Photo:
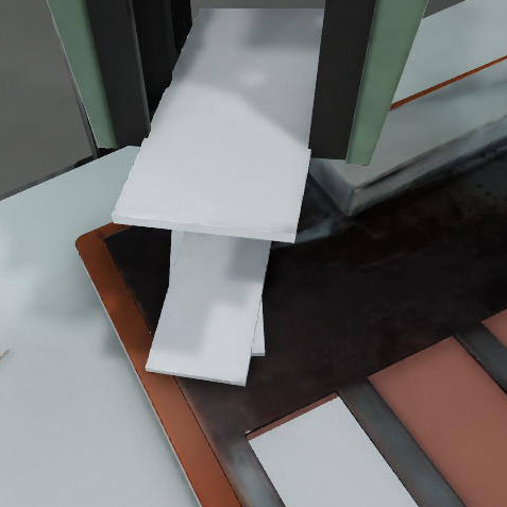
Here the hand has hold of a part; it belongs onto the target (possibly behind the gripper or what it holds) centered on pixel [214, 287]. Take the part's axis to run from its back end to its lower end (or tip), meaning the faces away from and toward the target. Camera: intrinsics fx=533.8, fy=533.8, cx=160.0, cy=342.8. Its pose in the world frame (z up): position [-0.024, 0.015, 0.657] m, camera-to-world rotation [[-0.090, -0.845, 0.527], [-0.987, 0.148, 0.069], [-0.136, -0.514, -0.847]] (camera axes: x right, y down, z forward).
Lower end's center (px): (238, 108)
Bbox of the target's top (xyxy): [143, 210, 276, 384]
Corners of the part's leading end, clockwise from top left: (200, 17), (337, 18), (294, 242), (113, 223)
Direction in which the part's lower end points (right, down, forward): [0.13, 0.52, 0.84]
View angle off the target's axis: 36.9 degrees
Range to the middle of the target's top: 20.2 cm
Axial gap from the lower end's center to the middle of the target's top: 85.4 mm
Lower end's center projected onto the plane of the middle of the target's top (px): (241, 319)

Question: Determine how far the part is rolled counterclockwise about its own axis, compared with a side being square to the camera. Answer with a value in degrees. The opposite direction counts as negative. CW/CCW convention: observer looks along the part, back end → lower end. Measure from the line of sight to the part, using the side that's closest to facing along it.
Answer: -11.4

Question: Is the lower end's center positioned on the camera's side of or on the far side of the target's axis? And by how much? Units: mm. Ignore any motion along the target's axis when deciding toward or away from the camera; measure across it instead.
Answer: 15.0 mm to the camera's side

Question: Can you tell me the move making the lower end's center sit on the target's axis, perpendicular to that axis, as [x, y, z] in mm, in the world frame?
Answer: [15.9, 7.3, 0.0]

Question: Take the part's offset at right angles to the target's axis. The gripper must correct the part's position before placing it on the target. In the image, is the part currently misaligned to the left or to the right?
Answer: To the right

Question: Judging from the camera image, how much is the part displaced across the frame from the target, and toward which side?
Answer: 9.1 mm toward the right

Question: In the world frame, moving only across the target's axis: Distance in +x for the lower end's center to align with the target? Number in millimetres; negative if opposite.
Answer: 15.9

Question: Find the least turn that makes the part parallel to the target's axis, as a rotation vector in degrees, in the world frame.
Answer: [0, -1, 0]

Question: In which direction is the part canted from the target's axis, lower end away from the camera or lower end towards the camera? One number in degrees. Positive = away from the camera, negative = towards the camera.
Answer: -0.7

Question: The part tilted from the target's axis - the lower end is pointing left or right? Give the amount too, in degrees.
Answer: 0.2 degrees left

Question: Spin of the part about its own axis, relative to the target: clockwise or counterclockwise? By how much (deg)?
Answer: 1.3 degrees clockwise
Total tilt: 0.8 degrees
